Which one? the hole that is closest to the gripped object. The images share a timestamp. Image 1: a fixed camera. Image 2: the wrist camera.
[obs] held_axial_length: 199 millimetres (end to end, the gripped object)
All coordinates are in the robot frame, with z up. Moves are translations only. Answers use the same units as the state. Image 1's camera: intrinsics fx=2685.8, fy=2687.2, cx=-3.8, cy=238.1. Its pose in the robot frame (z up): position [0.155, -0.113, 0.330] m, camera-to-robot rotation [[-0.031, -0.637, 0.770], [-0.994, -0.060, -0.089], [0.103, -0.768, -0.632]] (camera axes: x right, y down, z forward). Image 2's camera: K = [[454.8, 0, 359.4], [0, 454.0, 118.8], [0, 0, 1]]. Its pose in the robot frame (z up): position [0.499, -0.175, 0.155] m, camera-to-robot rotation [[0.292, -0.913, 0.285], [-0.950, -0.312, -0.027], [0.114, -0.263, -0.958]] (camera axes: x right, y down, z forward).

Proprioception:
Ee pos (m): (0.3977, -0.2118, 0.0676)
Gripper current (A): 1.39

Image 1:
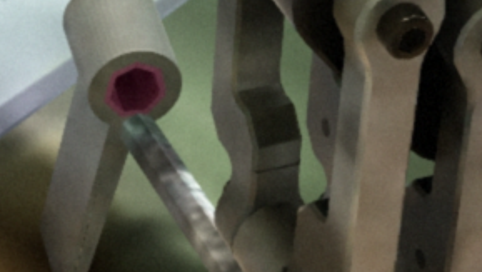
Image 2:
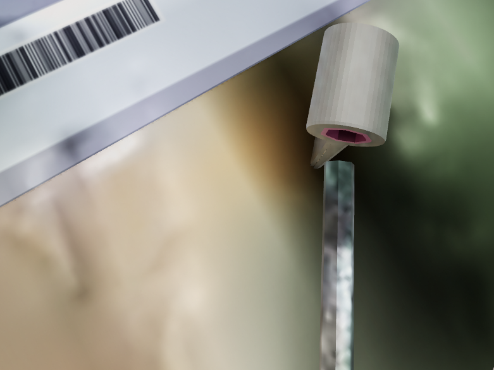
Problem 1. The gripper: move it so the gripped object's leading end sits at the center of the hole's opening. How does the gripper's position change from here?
(0.0050, 0.0005, 0.0043)
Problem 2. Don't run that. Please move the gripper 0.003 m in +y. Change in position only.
(0.0000, 0.0030, 0.0000)
